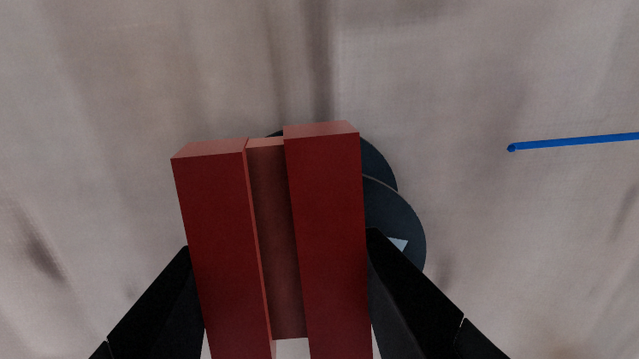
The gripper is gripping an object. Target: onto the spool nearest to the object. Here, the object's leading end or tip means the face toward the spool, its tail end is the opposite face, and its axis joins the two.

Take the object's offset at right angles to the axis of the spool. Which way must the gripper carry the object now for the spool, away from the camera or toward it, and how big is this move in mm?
Away from the camera, 17 mm.

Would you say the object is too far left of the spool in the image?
Yes

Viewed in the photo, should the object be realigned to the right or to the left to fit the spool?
Right

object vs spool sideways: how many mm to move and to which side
11 mm, right

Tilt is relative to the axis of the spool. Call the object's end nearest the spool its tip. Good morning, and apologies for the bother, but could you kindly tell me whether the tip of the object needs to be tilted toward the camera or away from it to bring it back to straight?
Toward

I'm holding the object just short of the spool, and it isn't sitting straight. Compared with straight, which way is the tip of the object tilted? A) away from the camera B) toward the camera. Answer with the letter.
A

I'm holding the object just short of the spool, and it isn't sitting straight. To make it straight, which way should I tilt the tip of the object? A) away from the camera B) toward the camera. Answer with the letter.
B
